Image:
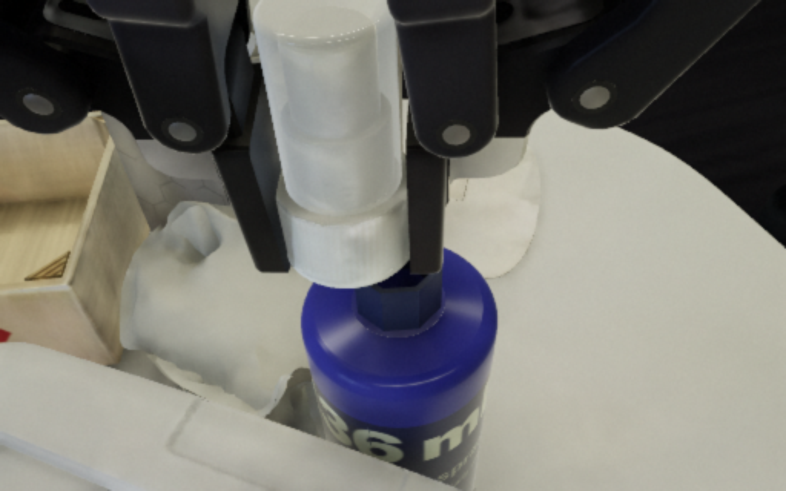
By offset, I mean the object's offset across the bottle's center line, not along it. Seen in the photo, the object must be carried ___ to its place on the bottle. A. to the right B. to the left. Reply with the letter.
A
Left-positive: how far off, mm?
9.8 mm
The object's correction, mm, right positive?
9.8 mm
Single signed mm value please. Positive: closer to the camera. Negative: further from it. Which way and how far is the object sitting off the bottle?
6.6
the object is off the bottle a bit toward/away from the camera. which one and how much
toward, 6.6 mm
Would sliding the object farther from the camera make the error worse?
No
